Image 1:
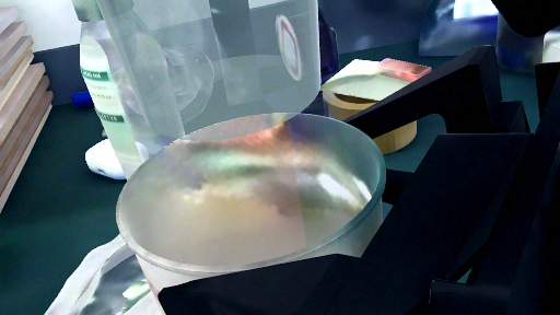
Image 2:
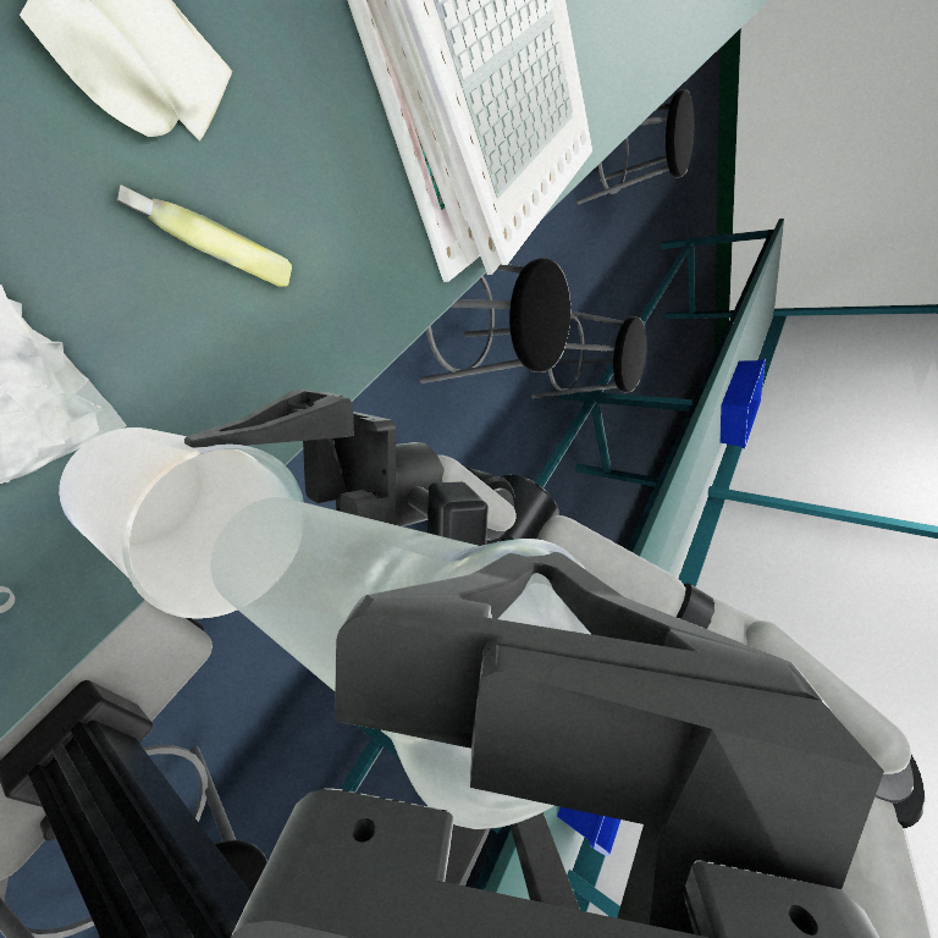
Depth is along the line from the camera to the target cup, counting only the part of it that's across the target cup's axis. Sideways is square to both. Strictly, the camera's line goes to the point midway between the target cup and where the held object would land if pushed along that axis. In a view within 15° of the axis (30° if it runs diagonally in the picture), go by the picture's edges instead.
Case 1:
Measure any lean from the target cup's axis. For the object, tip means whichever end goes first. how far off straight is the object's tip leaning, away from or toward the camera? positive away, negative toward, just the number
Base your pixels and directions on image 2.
-2°

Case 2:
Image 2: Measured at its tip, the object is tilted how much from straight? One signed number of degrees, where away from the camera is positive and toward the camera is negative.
-2°

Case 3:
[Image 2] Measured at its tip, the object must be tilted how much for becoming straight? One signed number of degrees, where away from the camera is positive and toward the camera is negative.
+2°

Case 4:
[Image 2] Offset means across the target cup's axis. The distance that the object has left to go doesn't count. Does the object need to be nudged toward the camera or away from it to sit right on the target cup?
Toward it

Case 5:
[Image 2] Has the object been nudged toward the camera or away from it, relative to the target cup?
Away from it
